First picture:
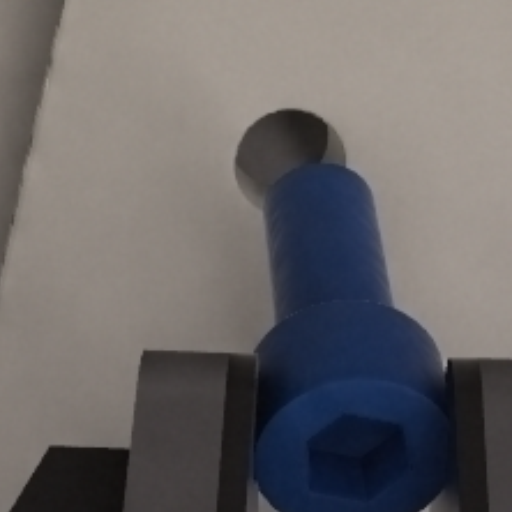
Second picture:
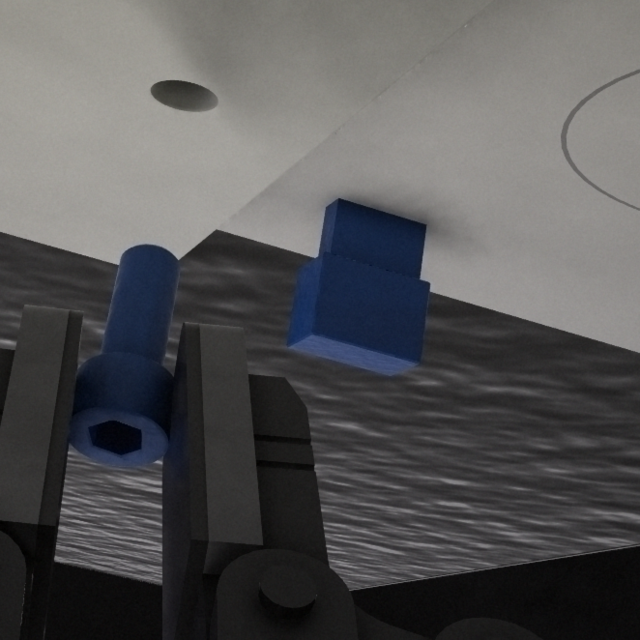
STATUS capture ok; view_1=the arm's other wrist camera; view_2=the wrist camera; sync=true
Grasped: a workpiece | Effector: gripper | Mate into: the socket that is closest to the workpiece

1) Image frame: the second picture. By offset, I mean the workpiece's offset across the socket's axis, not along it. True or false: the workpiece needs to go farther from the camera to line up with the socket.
False
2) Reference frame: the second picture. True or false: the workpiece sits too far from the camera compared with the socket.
True
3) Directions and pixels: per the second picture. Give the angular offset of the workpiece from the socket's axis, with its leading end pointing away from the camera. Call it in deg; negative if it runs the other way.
21
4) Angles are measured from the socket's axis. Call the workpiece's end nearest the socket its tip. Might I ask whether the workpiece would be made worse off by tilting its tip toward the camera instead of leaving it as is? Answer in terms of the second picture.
No
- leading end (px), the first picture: (318, 205)
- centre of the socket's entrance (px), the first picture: (290, 164)
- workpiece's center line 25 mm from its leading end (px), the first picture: (353, 440)
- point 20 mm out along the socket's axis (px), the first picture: (314, 220)
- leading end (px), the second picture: (150, 262)
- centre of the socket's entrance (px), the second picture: (184, 97)
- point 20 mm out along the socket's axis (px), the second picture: (155, 237)
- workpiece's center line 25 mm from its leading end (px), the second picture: (119, 425)
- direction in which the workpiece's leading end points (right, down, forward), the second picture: [0.13, -0.72, 0.69]
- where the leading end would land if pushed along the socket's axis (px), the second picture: (183, 102)
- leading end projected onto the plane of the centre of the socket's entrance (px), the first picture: (290, 143)
